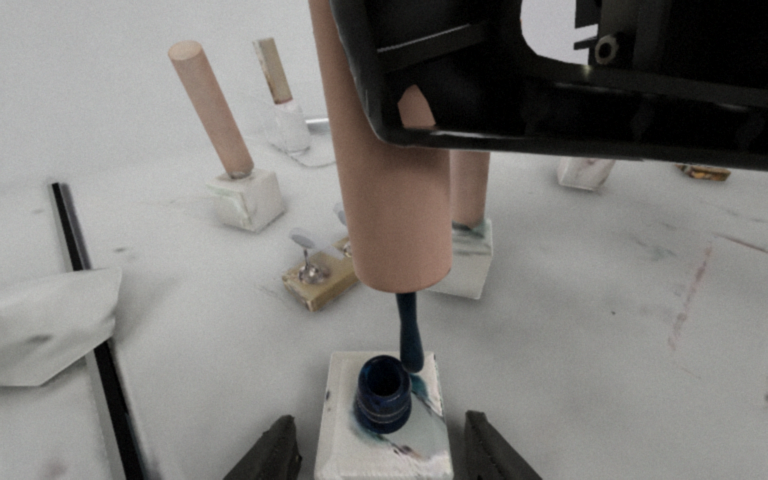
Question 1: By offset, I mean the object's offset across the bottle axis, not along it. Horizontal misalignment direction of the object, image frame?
right
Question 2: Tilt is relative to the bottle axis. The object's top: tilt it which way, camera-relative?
Toward the camera.
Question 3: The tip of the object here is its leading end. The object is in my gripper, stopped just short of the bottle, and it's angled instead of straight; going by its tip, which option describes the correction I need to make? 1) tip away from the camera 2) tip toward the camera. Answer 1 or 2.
1
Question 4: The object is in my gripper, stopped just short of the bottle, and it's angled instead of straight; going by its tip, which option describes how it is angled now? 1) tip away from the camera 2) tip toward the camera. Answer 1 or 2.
2
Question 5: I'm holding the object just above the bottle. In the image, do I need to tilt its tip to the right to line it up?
No
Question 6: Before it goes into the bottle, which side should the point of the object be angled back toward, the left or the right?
It should be angled back toward the left.
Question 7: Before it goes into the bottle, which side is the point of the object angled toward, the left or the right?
It's angled toward the right.
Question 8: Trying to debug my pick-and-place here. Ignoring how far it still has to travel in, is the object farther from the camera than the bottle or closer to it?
Closer
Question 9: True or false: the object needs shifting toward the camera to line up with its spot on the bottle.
False
